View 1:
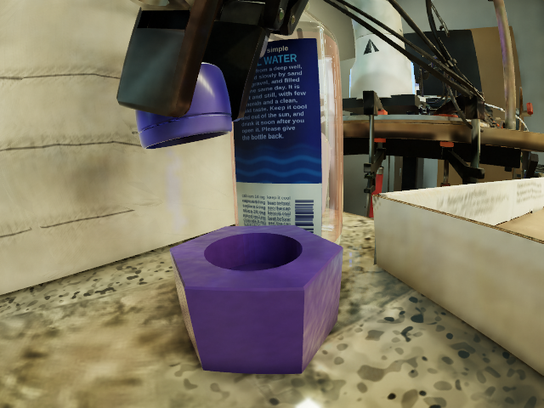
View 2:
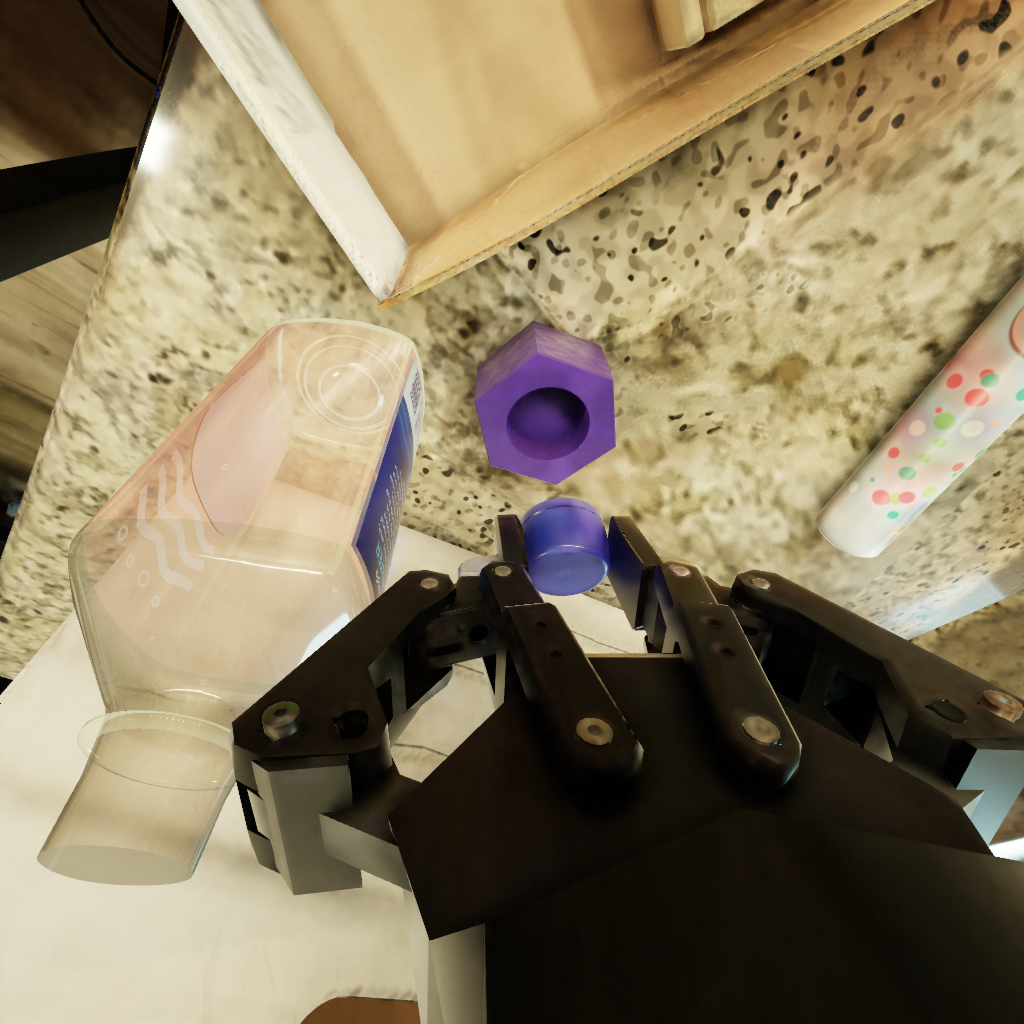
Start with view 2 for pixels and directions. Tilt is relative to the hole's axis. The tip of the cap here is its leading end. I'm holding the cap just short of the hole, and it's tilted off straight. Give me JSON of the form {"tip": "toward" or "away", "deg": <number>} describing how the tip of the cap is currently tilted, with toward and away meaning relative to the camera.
{"tip": "toward", "deg": 7.0}
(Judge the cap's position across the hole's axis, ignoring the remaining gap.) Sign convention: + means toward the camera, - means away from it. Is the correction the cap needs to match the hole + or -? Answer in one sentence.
The correction is +.
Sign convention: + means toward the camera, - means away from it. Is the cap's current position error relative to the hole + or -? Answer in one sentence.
The error is -.
